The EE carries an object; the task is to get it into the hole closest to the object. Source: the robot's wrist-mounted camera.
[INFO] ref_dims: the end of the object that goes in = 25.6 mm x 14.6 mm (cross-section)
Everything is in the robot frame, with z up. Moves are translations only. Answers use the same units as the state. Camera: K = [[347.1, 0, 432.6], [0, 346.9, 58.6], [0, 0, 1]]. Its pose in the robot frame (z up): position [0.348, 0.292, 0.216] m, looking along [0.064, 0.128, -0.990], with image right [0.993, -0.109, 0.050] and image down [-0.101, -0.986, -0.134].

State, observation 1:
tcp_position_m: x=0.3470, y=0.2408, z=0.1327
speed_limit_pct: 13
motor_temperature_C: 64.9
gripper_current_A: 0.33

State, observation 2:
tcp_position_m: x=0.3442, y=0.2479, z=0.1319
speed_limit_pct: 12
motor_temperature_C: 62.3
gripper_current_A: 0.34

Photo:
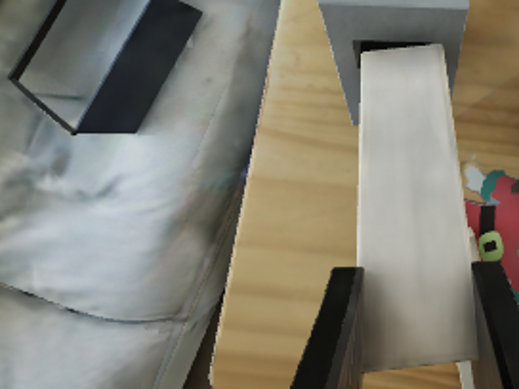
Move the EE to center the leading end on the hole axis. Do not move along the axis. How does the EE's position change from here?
x=-0.0040, y=-0.0009, z=-0.0025
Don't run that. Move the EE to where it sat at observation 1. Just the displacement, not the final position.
x=0.0028, y=-0.0071, z=0.0008
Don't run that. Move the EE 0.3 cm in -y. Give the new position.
x=0.3442, y=0.2449, z=0.1319
